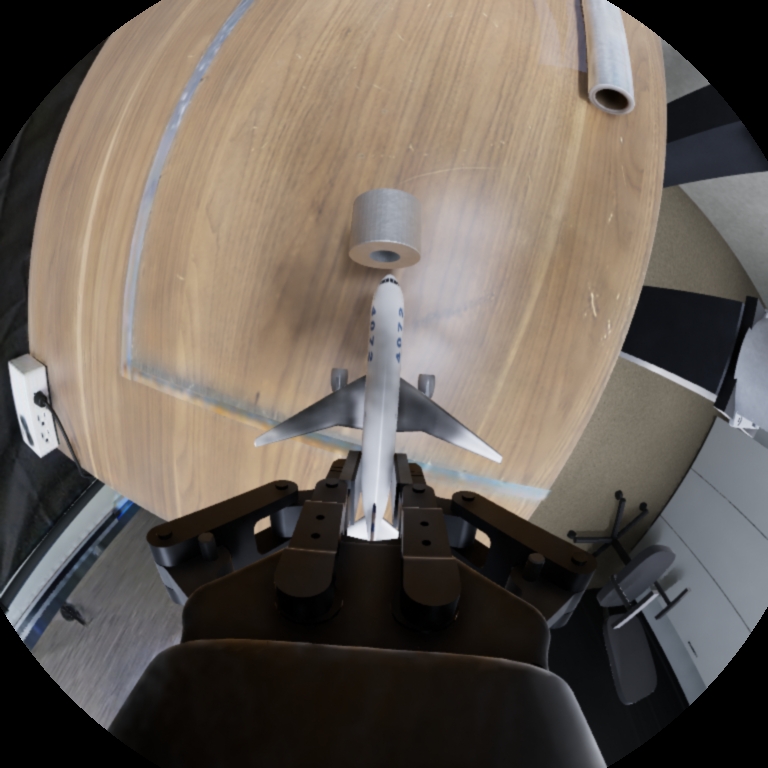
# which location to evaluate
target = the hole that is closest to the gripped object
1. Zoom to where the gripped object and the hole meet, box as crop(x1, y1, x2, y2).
crop(310, 210, 470, 370)
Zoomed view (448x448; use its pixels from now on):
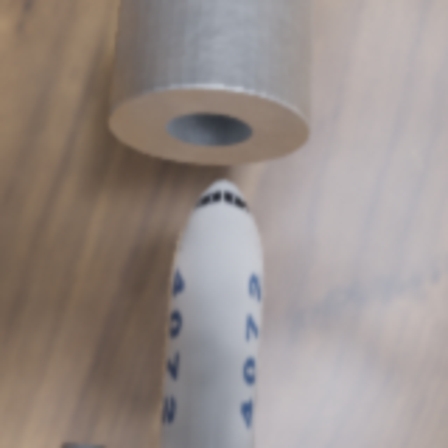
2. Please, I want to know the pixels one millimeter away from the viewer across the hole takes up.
2.0
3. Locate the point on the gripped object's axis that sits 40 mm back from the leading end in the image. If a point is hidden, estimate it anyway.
(209, 397)
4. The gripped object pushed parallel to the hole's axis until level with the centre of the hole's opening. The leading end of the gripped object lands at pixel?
(226, 130)
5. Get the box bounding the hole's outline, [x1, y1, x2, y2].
[165, 113, 252, 146]
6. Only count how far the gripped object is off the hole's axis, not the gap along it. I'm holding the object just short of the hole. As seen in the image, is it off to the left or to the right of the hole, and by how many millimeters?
To the right, 3 mm
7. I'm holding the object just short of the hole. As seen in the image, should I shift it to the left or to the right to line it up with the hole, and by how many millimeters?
To the left, 3 mm
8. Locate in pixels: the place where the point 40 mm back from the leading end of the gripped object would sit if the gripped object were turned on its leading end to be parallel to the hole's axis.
(211, 397)
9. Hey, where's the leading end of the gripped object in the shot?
(224, 180)
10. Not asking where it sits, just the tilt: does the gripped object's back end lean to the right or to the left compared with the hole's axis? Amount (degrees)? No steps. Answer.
left, 1 deg
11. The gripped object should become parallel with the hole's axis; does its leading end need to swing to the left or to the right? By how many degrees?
left, 1 deg
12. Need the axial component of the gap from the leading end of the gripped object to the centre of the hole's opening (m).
0.010 m
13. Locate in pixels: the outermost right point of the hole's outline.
(252, 133)
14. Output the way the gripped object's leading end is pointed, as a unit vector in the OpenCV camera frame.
[0.07, -1.00, -0.01]
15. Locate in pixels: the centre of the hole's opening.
(209, 130)
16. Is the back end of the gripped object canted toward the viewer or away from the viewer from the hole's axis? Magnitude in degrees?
0 deg
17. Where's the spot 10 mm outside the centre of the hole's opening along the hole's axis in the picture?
(206, 180)
